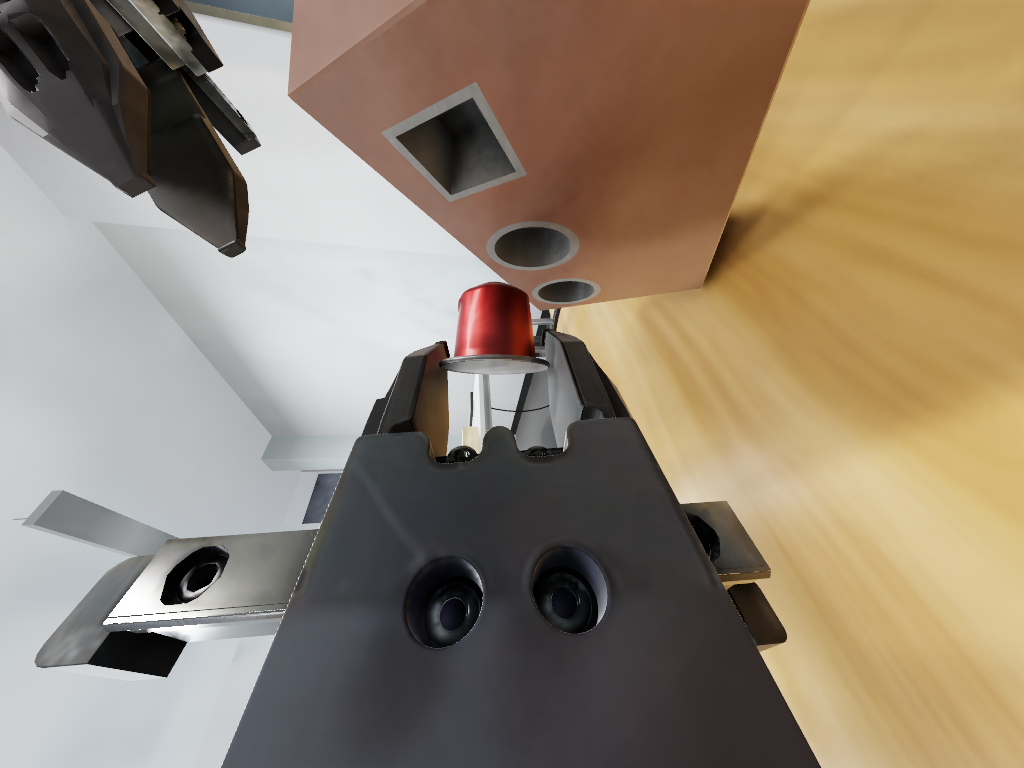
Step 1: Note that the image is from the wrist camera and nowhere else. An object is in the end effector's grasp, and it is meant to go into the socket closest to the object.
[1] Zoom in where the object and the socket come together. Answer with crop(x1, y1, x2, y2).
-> crop(330, 150, 590, 410)
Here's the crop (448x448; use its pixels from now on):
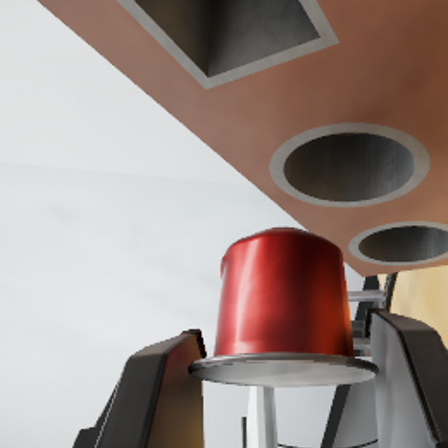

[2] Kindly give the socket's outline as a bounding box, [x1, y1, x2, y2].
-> [283, 132, 415, 201]

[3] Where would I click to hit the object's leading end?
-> (284, 238)

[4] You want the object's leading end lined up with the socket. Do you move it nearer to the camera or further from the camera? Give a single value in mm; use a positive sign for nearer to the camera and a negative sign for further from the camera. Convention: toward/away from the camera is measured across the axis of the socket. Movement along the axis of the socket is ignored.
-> -6.4

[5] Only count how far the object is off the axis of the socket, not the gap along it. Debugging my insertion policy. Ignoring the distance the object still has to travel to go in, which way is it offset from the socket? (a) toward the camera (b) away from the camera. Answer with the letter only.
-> a

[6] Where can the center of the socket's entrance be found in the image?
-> (348, 171)

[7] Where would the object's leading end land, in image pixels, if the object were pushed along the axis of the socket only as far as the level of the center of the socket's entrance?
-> (285, 154)

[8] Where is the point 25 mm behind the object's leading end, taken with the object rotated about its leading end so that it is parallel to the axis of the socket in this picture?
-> (283, 361)

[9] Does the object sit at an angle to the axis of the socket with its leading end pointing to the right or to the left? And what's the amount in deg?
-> Left, 0.4°

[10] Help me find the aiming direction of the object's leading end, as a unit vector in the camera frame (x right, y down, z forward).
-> [0.00, -1.00, 0.08]
